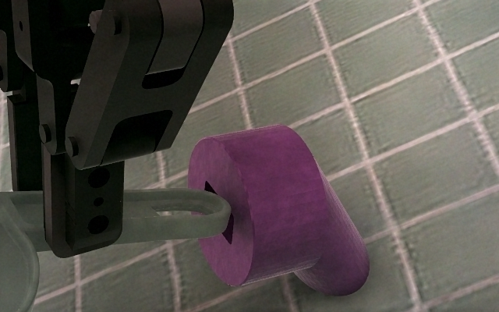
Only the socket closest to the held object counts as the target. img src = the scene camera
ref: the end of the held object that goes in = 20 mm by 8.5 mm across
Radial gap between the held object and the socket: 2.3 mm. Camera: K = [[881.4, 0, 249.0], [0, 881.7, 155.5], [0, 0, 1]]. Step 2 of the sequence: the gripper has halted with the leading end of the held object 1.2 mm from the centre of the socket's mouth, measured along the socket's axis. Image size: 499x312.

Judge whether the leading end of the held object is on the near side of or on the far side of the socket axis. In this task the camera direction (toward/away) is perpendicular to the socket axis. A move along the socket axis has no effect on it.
near side

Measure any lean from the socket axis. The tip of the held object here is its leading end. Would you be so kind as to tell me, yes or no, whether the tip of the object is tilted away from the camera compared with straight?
Yes

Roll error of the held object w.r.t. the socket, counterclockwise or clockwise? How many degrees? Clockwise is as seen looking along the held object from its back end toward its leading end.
counterclockwise, 2 degrees

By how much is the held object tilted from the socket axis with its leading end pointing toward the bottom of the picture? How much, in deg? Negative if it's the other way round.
7

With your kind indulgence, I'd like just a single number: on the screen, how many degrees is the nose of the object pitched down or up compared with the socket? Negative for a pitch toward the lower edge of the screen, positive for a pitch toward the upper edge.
-7°
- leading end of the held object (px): (225, 211)
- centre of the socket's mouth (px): (218, 212)
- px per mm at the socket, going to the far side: 1.1
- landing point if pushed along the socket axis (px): (228, 210)
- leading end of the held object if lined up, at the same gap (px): (215, 212)
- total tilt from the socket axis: 15 degrees
